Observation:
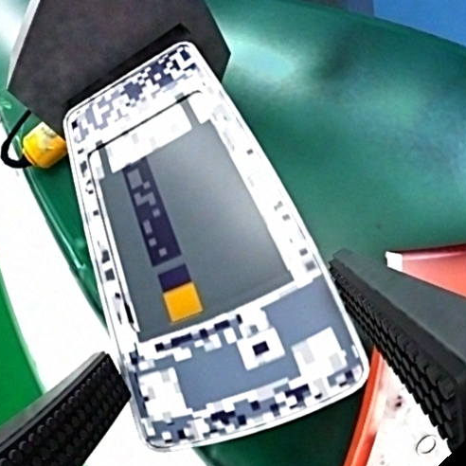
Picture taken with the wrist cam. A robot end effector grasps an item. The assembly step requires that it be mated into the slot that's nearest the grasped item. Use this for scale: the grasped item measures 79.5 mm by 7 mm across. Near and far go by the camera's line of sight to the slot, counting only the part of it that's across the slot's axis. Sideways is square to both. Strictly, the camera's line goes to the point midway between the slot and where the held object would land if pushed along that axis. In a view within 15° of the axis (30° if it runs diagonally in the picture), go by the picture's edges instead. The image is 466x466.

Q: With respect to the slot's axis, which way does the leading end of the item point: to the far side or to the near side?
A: Near side
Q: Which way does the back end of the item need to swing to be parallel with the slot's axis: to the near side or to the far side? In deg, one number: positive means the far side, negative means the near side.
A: -9
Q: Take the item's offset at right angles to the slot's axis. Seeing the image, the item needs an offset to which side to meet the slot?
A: The right
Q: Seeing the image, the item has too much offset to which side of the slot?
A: The left
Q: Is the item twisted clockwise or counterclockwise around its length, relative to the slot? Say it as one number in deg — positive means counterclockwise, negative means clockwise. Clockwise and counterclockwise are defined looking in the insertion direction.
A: -1
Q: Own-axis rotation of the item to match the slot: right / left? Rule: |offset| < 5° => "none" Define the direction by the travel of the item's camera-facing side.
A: none
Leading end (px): (125, 80)
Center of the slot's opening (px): (125, 70)
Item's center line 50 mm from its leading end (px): (155, 156)
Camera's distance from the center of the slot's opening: 18.5 cm
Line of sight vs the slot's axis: 34°
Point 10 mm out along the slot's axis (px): (129, 79)
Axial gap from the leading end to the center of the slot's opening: 10 mm
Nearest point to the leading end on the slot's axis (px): (129, 79)
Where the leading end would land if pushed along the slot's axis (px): (121, 71)
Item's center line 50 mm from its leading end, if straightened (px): (152, 145)
